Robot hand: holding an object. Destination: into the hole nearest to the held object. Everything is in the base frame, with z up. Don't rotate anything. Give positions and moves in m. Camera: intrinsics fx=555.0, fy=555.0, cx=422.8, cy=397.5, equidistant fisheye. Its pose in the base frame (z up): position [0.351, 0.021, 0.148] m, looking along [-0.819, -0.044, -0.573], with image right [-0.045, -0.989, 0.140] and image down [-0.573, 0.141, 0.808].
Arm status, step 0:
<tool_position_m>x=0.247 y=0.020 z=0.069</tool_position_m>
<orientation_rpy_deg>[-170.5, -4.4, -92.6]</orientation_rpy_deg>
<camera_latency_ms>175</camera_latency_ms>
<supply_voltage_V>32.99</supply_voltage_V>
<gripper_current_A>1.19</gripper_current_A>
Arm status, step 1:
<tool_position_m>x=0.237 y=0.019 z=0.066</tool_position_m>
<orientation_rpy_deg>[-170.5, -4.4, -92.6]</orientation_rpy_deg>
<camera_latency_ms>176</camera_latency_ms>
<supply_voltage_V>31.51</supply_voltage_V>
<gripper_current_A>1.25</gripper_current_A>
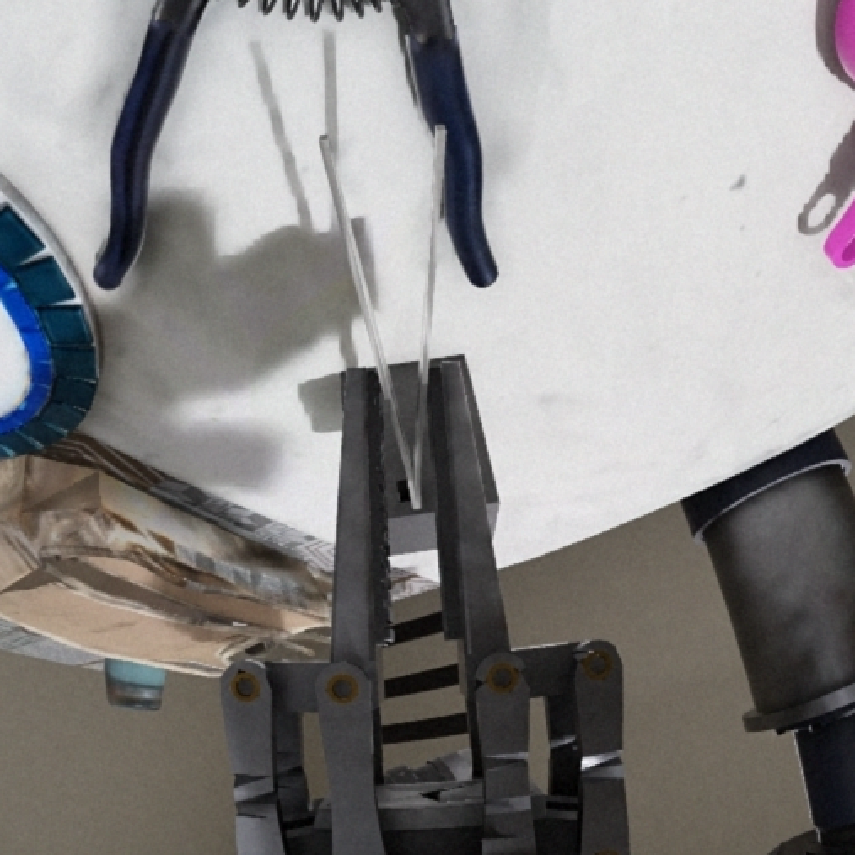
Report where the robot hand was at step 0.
x=0.247 y=0.020 z=0.069
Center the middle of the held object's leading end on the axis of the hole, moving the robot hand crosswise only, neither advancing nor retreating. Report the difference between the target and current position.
x=0.000 y=0.004 z=-0.006
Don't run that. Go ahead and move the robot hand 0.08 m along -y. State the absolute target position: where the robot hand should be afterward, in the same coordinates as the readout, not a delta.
x=0.237 y=-0.061 z=0.066
